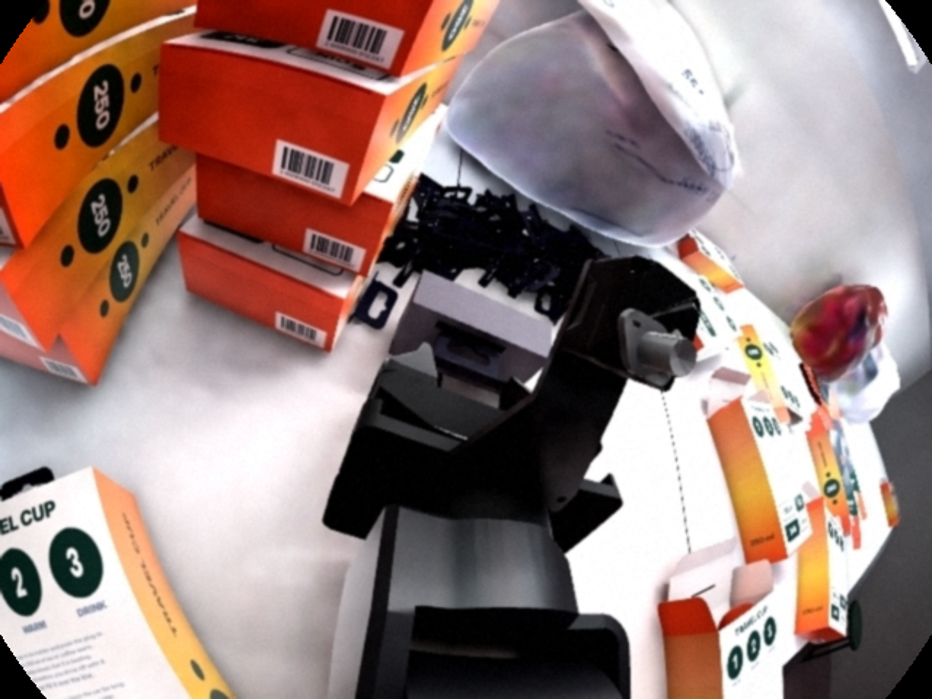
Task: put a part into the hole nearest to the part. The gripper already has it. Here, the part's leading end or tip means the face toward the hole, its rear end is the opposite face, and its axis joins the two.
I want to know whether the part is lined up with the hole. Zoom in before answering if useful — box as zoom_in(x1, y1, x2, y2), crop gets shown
zoom_in(380, 270, 530, 420)
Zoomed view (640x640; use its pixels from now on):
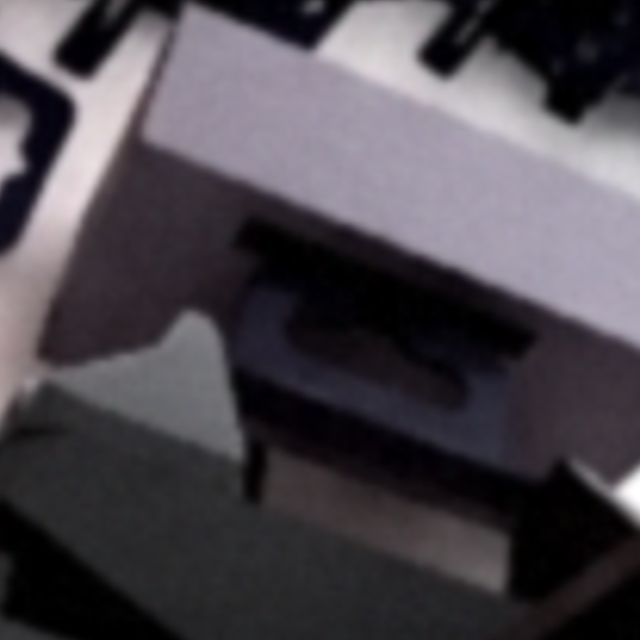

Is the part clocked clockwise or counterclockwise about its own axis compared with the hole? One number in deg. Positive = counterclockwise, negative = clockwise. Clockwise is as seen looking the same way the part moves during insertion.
0

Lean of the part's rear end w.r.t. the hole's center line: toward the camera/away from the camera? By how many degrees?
toward, 1 deg

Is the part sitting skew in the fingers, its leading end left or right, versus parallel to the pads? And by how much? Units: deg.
0 deg
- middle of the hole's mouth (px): (387, 290)
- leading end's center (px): (385, 306)
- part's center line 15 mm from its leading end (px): (371, 386)
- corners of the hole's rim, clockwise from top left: (248, 215), (540, 335), (517, 361), (230, 245)
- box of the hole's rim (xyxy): [230, 215, 540, 361]
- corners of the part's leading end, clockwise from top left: (267, 253), (502, 350), (497, 356), (263, 261)
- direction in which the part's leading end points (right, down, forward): [0.13, -0.75, 0.64]
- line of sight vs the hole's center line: 49 deg
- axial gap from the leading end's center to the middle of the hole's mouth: 1.0 mm
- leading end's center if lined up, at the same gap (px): (386, 296)
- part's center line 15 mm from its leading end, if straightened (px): (371, 387)
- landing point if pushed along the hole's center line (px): (385, 300)
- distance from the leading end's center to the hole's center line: 2.3 mm
